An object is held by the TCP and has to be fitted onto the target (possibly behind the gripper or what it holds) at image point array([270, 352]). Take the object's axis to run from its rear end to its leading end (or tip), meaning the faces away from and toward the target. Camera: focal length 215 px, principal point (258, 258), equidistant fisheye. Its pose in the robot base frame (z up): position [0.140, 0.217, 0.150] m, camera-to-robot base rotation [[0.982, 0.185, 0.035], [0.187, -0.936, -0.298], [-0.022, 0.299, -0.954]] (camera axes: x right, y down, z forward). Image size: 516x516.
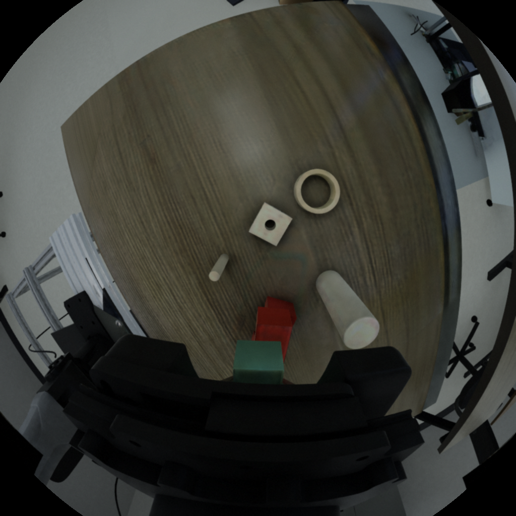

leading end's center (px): (257, 370)
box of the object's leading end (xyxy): [237, 339, 280, 393]
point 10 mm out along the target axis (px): (270, 359)
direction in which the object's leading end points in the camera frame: [0.01, -0.29, 0.96]
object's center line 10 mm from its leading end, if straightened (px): (257, 380)
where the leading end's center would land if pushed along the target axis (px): (258, 345)
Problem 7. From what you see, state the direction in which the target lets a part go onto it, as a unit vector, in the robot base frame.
[0.00, 0.00, -1.00]
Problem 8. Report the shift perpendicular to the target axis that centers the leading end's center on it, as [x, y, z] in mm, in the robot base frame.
[11.7, -5.9, 0.0]
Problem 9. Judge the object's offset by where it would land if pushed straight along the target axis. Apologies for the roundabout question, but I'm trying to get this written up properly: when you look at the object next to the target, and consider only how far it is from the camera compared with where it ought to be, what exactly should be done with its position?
Move it farther from the camera
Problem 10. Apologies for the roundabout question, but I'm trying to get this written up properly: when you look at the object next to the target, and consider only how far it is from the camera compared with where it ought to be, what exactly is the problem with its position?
It's too close to the camera
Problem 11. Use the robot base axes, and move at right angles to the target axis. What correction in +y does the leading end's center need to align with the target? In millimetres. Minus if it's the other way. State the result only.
-5.9
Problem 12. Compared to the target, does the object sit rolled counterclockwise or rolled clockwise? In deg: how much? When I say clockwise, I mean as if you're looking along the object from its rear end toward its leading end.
counterclockwise, 4.2°
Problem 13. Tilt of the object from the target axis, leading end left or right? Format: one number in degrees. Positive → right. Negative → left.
-0.6
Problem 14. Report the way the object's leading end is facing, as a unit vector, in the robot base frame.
[-0.01, -0.01, -1.00]
